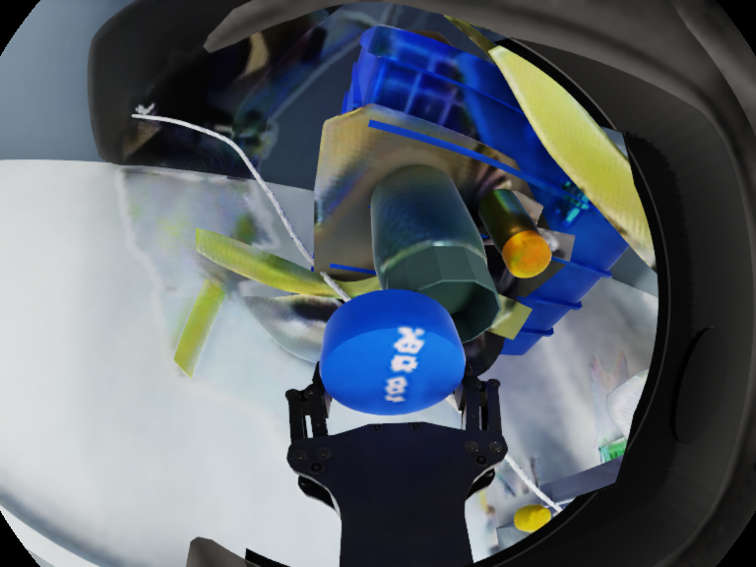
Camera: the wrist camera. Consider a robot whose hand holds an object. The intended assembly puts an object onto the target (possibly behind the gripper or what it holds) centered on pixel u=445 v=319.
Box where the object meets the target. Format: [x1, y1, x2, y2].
[200, 150, 540, 490]
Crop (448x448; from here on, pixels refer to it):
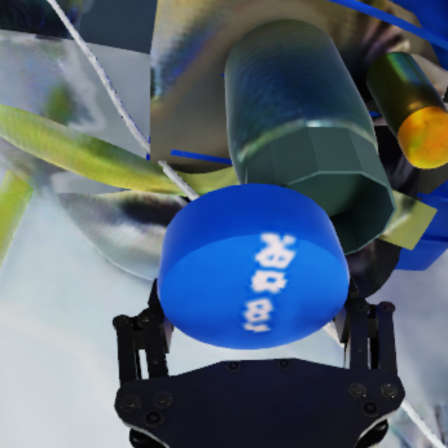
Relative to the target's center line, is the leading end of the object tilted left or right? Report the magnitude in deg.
1° left
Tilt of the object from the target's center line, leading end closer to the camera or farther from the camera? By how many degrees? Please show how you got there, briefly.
Leading end at x=249, y=253
30 mm back along its center line: x=254, y=309
If it were straight, that would be at x=255, y=318
The difference has a component of 7.1 px closer to the camera
At about 1.06 px/mm, that's 7.1 / 1.06 = 6.7 mm
Its rear end leans asin(6.7 / 30) = 13° that way, so its leading end points farther from the camera
Final answer: 13° farther
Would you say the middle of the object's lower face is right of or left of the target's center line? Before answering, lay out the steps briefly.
Leading end at x=249, y=253, target at x=323, y=223
Gap along the axis ≈ 9.1 mm
Pushed straight on, it lands at x=248, y=235
Its miss has a component of 76.3 px left
Scale that way ≈ 2.3 px/mm
Offset = 76.3 / 2.3 = 33.2 mm
Final answer: Left
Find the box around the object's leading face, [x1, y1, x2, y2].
[162, 183, 334, 305]
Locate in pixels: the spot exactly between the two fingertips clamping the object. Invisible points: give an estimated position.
x=251, y=284
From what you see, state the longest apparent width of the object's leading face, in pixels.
172
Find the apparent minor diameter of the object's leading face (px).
122
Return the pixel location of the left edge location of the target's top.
x=247, y=235
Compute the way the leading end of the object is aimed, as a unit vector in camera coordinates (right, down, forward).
[-0.03, -0.56, 0.83]
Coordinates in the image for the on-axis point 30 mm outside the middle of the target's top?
x=336, y=284
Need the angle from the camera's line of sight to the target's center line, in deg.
56
